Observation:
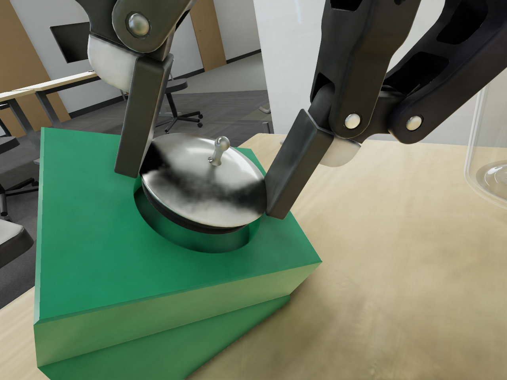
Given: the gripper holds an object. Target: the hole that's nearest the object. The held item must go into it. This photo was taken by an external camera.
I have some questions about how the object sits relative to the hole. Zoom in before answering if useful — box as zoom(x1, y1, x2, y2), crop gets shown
zoom(40, 80, 340, 380)
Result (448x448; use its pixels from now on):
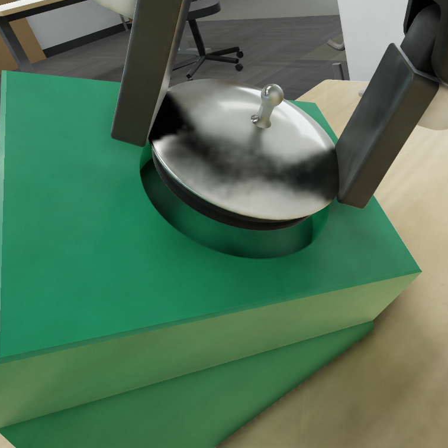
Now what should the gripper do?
Shift the object 0.001 m right and 0.003 m away from the camera. Then slide it straight in.
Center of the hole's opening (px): [242, 176]
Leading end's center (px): [243, 161]
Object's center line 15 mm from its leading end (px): [262, 117]
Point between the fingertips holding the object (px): [245, 161]
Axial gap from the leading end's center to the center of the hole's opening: 0.008 m
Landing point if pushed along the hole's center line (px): [234, 182]
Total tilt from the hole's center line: 1°
